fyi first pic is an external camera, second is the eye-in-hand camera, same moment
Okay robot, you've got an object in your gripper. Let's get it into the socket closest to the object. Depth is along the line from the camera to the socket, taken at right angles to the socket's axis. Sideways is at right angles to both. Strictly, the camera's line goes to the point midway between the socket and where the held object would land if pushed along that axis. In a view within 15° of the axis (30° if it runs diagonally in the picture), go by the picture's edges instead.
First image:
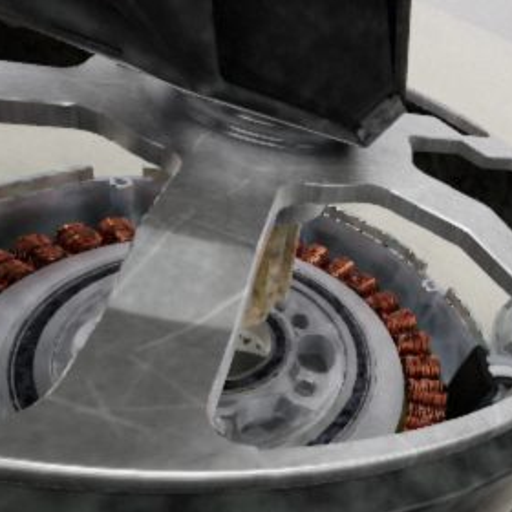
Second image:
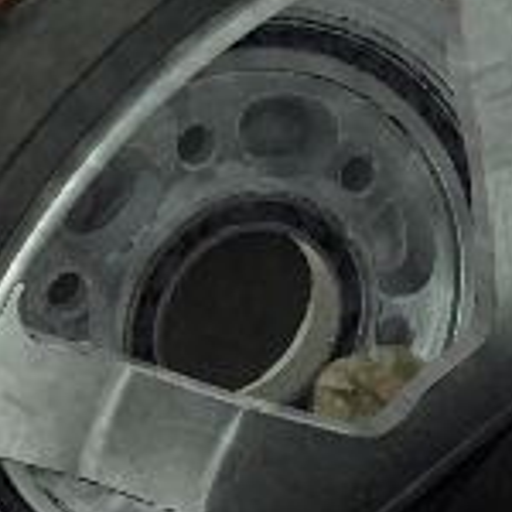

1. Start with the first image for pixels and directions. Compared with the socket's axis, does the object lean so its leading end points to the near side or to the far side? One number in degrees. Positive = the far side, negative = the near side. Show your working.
Leading end at [244, 312]
20 mm back along its center line: [259, 182]
If it were straight, that would be at [262, 184]
The difference has a component of 1.4 px to the far side
At about 4.3 px/mm, that's 1.4 / 4.3 = 0.3 mm
Its rear end leans asin(0.3 / 20) = 1° that way, so its leading end points to the near side
=> -1

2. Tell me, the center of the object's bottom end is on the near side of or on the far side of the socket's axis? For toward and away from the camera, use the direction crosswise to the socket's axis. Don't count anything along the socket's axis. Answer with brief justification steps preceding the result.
The first image: leading end at [244, 312], socket at [219, 338]
The second image: leading end at [348, 393], socket at [251, 323]
Let g be the gap along the axis, d the offset away from the first image's camera, and s the offset to the right in the first image
s ≈ 2.8 mm
In the first image it looks 3.8 mm out along the axis: 0.69 g + 0.72 d - 0.02 s = 3.8
In the second image it looks 9.0 mm out along the axis: 0.53 g - 0.69 d + 0.5 s = 9.0
Solving: g = 9.5 mm, d = -3.7 mm
=> Near side

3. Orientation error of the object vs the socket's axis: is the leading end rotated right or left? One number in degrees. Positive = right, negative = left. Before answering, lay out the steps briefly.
Leading end at [244, 312]
20 mm back along its center line: [259, 182]
If it were straight, that would be at [262, 184]
The difference has a component of 3.4 px left
At about 9.61 px/mm, that's 3.4 / 9.61 = 0.4 mm
Its rear end leans asin(0.4 / 20) = 1° that way, so its leading end points right
=> 1
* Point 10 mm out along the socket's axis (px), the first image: [224, 289]
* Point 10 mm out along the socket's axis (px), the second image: [309, 365]
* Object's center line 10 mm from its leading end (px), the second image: [412, 441]
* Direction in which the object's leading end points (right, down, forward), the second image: [-0.47, -0.20, 0.86]
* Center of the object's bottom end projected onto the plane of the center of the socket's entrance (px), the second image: [292, 351]
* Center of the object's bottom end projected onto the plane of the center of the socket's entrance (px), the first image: [237, 358]
